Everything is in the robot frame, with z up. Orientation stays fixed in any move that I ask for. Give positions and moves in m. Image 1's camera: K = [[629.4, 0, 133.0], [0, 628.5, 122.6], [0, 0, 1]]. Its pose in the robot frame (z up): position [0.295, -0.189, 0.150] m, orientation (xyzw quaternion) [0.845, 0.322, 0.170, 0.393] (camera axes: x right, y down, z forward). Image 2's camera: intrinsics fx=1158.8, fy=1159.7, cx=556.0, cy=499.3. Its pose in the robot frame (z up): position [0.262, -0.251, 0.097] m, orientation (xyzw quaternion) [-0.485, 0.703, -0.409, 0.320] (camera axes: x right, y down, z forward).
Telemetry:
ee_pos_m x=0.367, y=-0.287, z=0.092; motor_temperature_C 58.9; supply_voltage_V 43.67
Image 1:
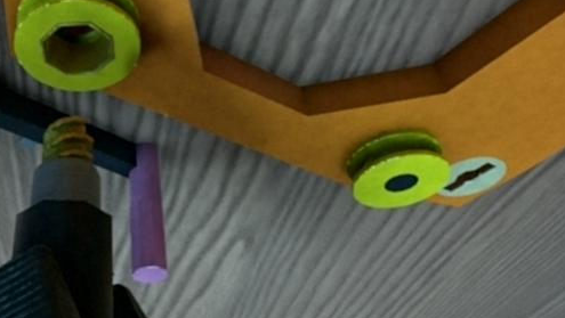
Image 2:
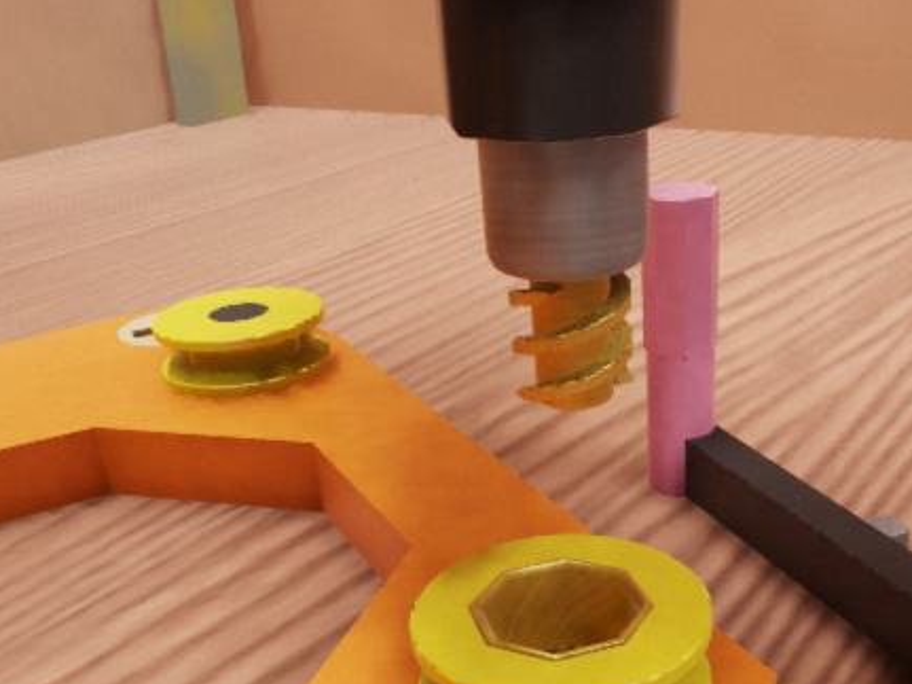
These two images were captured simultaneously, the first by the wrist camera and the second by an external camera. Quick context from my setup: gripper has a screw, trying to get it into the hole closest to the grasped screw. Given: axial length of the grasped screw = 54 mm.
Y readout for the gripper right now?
-0.287
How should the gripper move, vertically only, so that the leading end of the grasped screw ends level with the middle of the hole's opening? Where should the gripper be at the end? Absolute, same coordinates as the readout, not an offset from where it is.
x=0.367, y=-0.287, z=0.068
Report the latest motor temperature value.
58.9 C
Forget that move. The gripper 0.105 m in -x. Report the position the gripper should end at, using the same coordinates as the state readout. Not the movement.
x=0.262, y=-0.287, z=0.092
